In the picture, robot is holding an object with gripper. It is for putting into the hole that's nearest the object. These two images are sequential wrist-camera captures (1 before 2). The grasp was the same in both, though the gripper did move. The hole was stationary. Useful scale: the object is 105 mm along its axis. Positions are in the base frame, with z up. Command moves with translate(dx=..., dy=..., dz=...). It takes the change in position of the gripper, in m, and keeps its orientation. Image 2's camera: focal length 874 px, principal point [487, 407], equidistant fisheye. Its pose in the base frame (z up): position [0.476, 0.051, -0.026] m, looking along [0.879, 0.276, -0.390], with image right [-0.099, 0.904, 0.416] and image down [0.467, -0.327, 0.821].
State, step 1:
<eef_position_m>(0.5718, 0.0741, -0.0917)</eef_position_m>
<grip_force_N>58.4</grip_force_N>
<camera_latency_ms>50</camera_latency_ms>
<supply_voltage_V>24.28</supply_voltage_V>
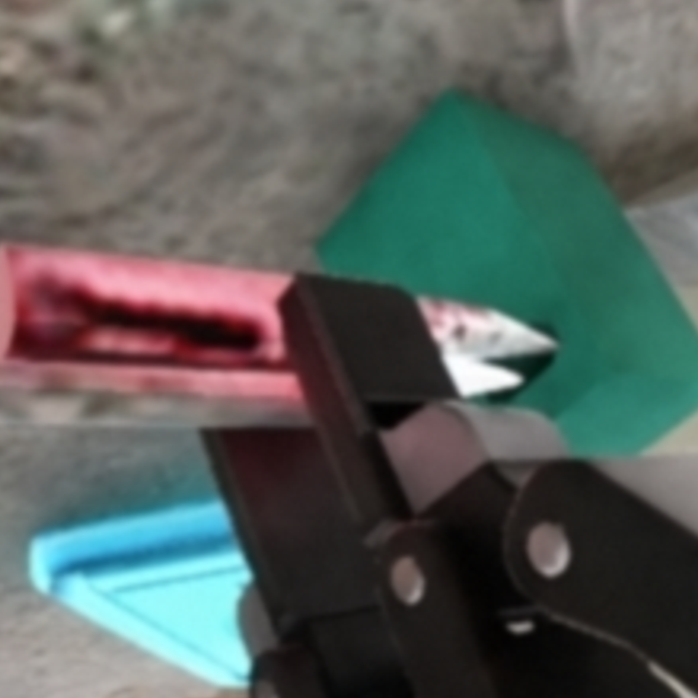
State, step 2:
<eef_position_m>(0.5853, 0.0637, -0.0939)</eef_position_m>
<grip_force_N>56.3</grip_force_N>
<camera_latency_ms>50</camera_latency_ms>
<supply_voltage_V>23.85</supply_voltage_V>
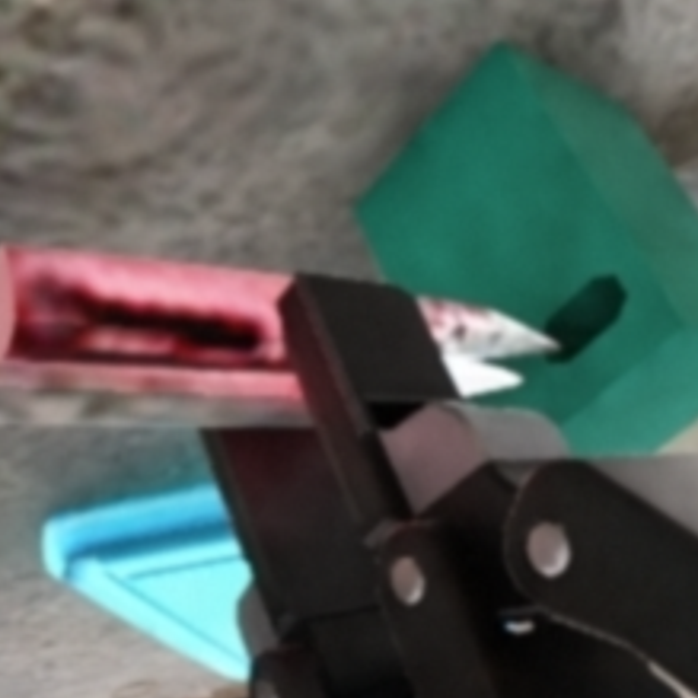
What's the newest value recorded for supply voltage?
23.85 V
